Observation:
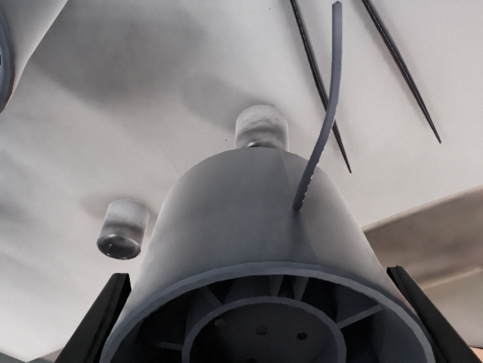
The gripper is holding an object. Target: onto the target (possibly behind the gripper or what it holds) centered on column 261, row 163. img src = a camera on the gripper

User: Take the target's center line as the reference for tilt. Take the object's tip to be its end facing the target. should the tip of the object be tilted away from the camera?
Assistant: no

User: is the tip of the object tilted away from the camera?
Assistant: yes

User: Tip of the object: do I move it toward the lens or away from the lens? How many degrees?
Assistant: Toward the lens, 21°

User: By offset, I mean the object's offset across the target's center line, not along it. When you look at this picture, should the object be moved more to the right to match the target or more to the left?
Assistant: right

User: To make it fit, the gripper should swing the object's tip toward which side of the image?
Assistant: Right

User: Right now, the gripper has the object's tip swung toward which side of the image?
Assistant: Left
